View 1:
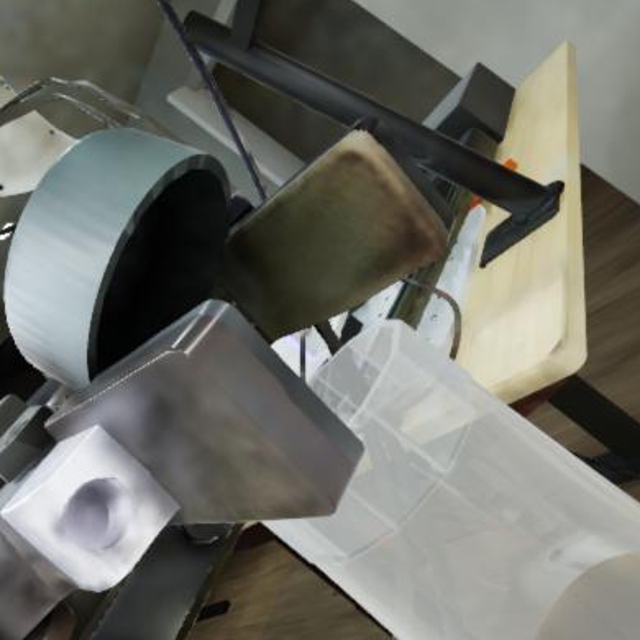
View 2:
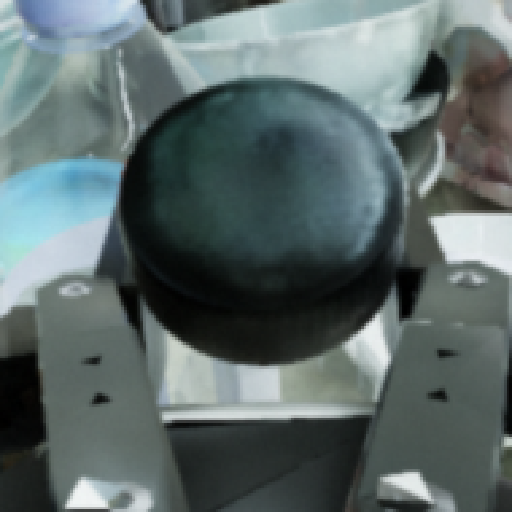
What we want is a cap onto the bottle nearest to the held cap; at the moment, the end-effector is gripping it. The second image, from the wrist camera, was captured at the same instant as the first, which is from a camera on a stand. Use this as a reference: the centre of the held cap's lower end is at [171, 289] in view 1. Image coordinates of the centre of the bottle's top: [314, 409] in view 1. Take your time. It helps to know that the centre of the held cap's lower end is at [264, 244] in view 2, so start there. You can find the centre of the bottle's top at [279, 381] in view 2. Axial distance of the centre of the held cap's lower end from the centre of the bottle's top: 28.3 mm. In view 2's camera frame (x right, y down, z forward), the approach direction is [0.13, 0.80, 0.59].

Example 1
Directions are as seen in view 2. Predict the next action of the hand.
Tilt the cap's back end 22° further from the camera, pivoting on its leading end. Move the cap 1 mm to the right. Then slide it straight on.
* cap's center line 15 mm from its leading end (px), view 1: [93, 255]
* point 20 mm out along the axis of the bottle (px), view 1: [210, 326]
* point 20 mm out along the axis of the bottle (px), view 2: [272, 287]
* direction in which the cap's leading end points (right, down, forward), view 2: [0.13, 0.52, 0.85]
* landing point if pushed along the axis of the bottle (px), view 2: [275, 380]
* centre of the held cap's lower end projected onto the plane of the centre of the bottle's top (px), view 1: [317, 406]
